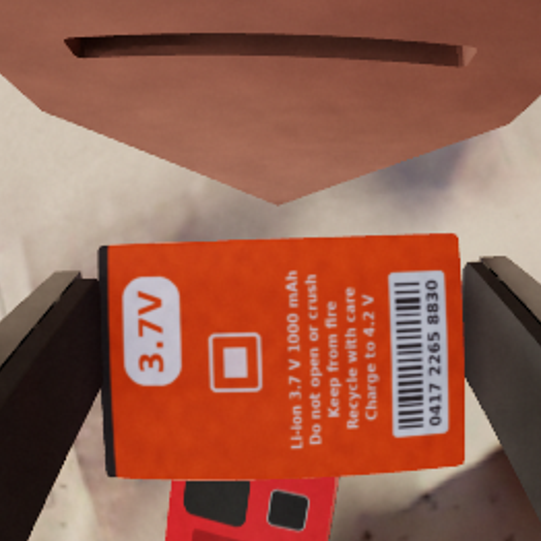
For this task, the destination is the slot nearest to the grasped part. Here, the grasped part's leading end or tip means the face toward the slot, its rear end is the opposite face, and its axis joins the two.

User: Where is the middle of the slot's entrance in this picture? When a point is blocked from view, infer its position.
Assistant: (267, 45)
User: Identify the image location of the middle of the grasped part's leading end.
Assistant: (278, 240)
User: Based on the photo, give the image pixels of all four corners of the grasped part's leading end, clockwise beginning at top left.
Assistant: (95, 243), (460, 231), (449, 236), (106, 248)
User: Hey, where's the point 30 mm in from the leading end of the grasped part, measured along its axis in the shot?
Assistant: (285, 449)
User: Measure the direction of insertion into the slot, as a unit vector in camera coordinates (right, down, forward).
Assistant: [0.04, -0.99, 0.14]
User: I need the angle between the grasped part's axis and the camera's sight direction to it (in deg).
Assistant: 83°
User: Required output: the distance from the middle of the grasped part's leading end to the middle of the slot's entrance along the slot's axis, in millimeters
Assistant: 22.4 mm
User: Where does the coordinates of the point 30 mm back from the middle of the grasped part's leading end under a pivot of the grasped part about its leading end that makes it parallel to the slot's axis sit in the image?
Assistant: (269, 450)
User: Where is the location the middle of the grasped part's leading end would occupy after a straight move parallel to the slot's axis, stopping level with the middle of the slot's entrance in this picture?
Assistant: (283, 93)
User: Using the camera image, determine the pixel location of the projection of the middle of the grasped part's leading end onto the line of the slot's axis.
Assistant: (259, 220)
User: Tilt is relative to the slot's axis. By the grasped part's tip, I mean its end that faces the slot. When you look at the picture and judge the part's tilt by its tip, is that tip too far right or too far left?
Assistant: The tip is too far left.
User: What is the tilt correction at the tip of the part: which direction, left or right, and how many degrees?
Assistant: Right, 4°
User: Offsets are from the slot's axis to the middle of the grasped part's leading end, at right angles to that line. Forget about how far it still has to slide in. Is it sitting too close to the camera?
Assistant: No
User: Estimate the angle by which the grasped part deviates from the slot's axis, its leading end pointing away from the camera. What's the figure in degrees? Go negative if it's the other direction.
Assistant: -1
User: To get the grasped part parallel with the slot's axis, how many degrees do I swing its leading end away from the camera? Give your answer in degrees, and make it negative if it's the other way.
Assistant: +1
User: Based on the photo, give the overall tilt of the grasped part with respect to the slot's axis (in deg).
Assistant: 4°
